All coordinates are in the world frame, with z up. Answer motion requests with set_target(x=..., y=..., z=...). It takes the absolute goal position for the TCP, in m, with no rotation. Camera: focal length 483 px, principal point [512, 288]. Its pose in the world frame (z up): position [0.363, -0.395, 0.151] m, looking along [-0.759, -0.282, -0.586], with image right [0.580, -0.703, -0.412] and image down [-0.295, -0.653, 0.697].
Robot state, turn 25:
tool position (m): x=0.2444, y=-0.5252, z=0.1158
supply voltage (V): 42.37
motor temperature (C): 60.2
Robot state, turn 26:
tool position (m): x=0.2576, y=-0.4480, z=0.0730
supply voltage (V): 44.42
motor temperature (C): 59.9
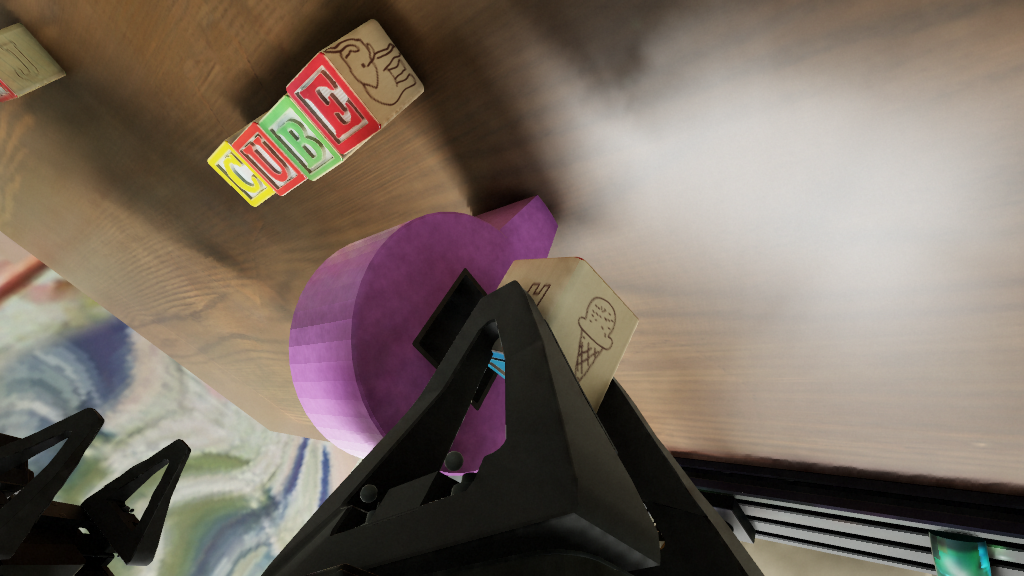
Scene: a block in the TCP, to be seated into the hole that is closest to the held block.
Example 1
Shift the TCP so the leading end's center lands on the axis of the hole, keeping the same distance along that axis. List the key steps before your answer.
Now at x=0.2576, y=-0.4480, z=0.0730
Move by x=-0.0005, y=-0.0019, z=0.0000
x: 0.2576 - 0.0005 = 0.2571
y: -0.4480 - 0.0019 = -0.4499
z: 0.0730 + 0.0000 = 0.0730
=> set_target(x=0.2571, y=-0.4499, z=0.0730)
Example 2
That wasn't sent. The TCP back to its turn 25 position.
set_target(x=0.2444, y=-0.5252, z=0.1158)
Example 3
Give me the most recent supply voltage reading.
44.42 V
